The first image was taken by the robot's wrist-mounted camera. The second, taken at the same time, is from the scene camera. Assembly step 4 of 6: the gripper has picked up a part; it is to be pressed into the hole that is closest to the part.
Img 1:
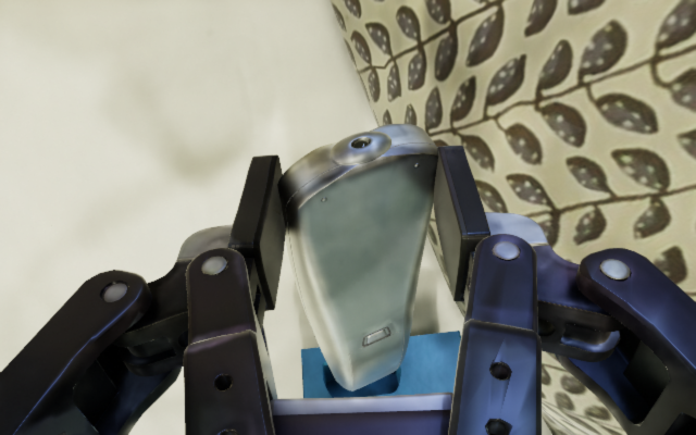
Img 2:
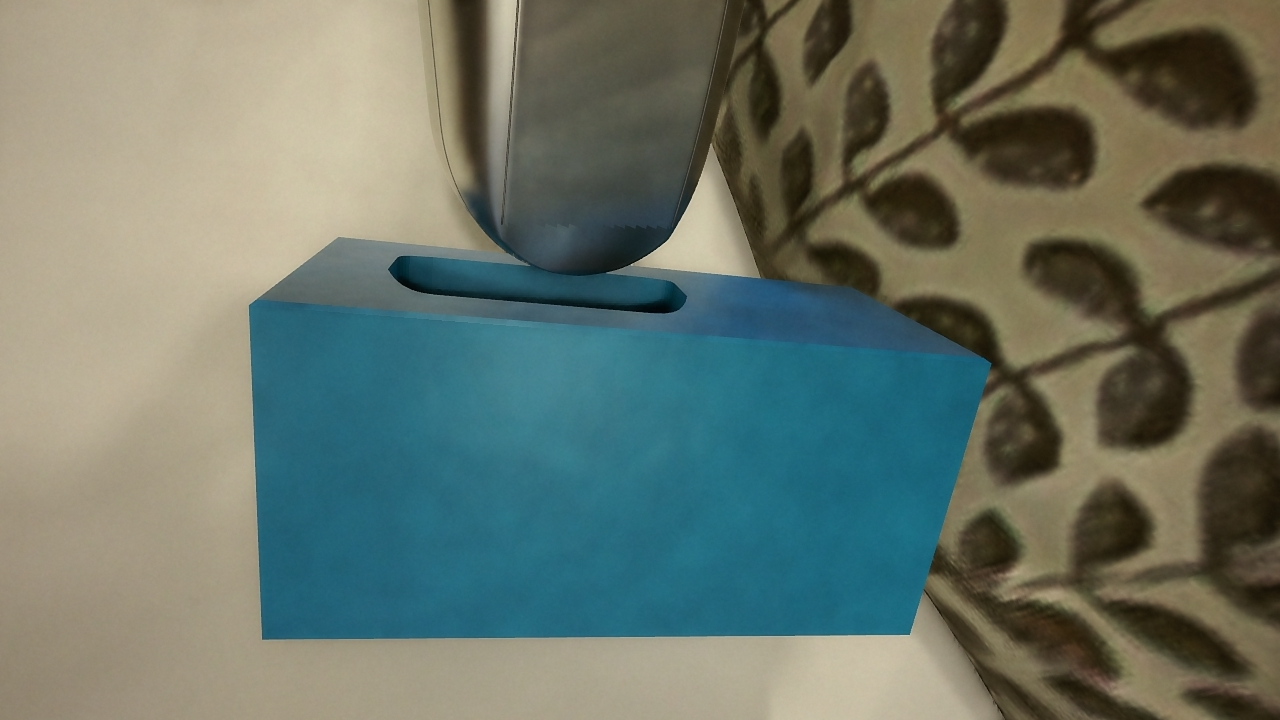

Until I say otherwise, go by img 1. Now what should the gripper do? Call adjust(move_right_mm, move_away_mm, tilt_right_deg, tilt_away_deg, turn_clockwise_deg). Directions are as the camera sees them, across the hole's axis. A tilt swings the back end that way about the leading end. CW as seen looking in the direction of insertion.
adjust(-3.1, 0.5, 0, 6, 17)
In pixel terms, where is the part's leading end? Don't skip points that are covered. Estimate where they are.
(368, 374)
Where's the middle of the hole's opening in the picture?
(362, 375)
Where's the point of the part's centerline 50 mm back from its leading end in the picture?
(367, 336)
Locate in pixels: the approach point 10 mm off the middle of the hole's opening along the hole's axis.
(362, 367)
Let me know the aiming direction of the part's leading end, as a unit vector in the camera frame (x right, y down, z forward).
[0.04, 0.59, 0.81]
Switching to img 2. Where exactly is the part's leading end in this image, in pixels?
(568, 265)
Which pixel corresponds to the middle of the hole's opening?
(543, 283)
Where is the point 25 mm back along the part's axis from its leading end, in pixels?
(586, 73)
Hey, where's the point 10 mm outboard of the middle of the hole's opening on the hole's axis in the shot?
(550, 211)
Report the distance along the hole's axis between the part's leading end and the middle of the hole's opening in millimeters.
3 mm
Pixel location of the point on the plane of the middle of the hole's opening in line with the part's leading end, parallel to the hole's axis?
(565, 287)
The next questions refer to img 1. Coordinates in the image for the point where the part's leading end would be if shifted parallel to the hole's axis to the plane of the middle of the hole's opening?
(368, 376)
